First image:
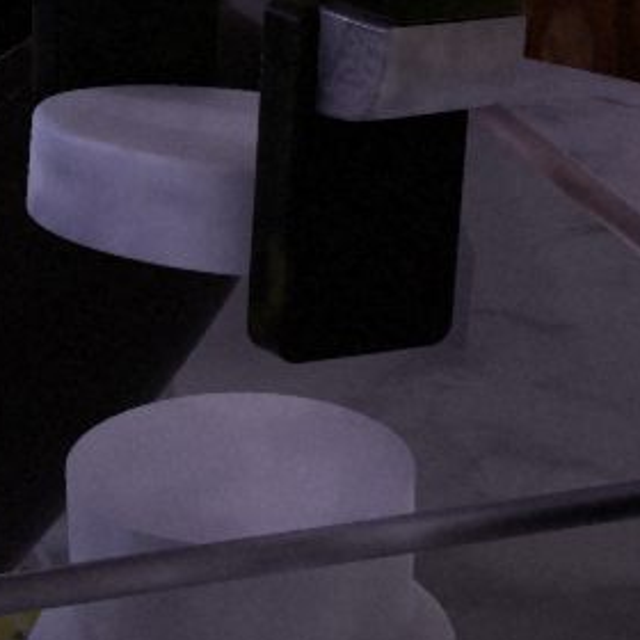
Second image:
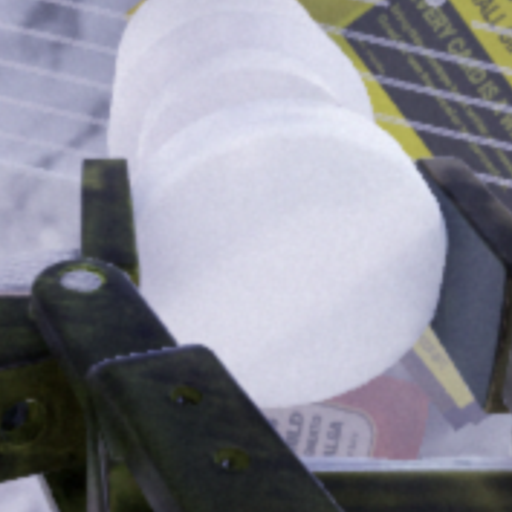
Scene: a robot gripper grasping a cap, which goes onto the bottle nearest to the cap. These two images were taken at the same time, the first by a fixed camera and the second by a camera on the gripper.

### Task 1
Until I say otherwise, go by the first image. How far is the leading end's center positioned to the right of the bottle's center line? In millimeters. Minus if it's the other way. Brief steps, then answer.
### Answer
Leading end at (235, 226), bottle at (240, 464)
Gap along the axis ≈ 29.6 mm
Pushed straight on, it lands at (236, 464)
Its miss has a component of 3.7 px to the left
Scale that way ≈ 8.58 px/mm
Offset = 3.7 / 8.58 = 0.4 mm
=> -0.4
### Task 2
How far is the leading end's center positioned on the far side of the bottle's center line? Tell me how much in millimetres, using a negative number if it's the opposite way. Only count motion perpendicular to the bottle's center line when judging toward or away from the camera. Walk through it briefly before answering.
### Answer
The first image: leading end at (235, 226), bottle at (240, 464)
The second image: leading end at (272, 238), bottle at (252, 179)
Let g be the gap along the axis, d the offset away from the first image's camera, and s the offset to the right in the first image
s ≈ -0.4 mm
In the first image it looks 26.5 mm out along the axis: 0.9 g + 0.44 d = 26.5
In the second image it looks 0.2 mm across the axis (right is positive): 0.66 d - 0.76 s = 0.2
Solving: g = 29.5 mm, d = -0.2 mm
=> -0.2
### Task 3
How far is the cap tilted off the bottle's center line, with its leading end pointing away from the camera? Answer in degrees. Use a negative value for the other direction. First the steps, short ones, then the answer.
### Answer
If it were straight, the cap would be seen about 69° from end-on
It's seen about 77° from end-on
Its tail end leans 77 - 69 = 8° further from the camera, so its leading end points nearer to the camera
=> -8
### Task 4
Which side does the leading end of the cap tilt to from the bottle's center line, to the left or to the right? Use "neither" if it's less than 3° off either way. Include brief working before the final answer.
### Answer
Leading end at (235, 226)
10 mm back along its center line: (244, 138)
If it were straight, that would be at (235, 141)
The difference has a component of 9.5 px to the right
At about 9.06 px/mm, that's 9.5 / 9.06 = 1.0 mm
Its tail end leans asin(1.0 / 10) = 6° that way, so its leading end points to the left
=> left
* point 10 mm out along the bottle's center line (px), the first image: (240, 385)
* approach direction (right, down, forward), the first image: [0.00, 0.90, 0.43]
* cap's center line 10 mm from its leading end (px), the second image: (284, 274)
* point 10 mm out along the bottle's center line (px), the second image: (258, 198)
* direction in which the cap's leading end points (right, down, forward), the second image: [-0.02, -0.43, 0.90]
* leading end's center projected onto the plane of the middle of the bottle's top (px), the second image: (252, 177)
